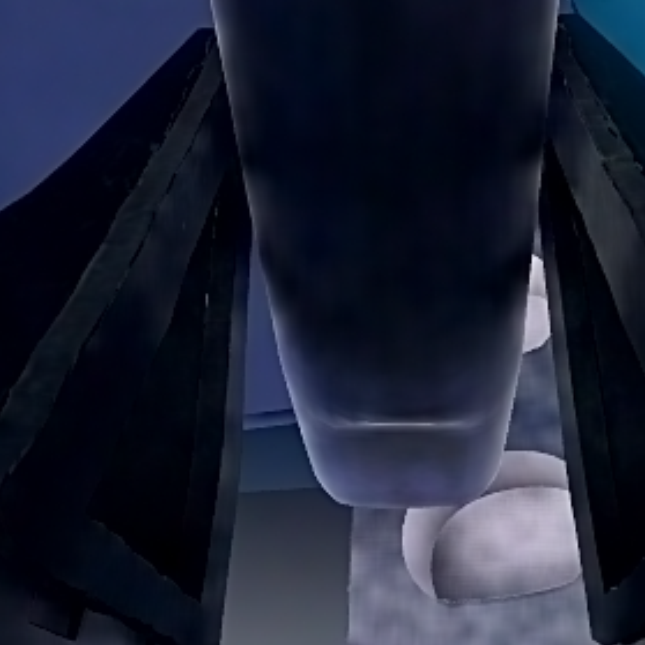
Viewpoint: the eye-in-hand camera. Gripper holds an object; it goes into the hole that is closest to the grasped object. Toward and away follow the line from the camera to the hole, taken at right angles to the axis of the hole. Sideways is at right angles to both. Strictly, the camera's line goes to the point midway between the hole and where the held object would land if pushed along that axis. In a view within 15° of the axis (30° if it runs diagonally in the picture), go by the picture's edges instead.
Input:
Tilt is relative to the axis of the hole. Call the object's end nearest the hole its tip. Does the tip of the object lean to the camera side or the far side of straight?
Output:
It leans to the far side, by 13°.
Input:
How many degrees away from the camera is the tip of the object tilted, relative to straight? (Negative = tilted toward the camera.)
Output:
13°
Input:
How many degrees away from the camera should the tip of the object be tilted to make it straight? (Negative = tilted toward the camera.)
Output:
-13°
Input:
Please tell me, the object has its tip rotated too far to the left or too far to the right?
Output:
Too far to the left.
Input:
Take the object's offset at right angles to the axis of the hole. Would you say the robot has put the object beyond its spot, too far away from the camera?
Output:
Yes
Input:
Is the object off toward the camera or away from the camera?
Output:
away from the camera
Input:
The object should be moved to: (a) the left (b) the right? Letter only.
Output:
b
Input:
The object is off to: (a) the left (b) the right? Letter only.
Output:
a
